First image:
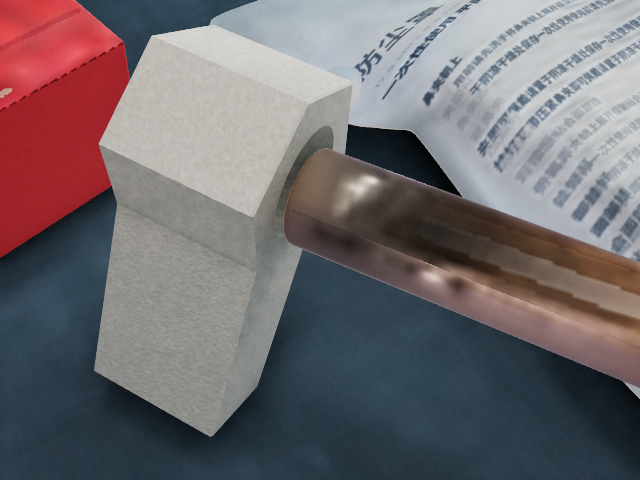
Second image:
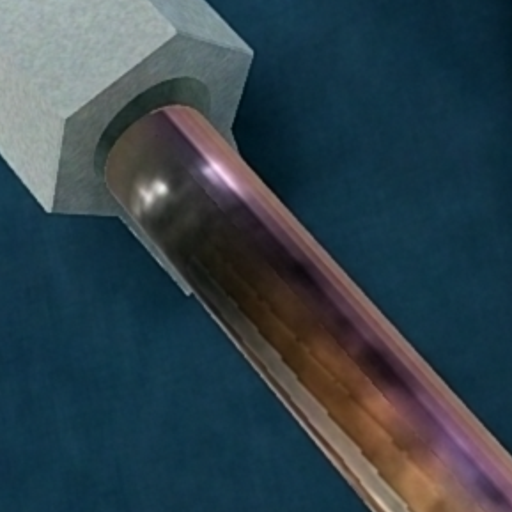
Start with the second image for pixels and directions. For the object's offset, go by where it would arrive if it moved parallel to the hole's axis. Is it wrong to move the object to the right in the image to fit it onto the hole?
No
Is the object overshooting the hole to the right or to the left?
left
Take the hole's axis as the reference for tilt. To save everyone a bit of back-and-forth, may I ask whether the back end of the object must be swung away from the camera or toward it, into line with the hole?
Away
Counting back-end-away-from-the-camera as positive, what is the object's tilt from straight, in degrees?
-4 degrees
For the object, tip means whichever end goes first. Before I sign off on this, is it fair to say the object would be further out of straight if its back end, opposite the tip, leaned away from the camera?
No
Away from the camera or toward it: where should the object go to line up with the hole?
Toward it
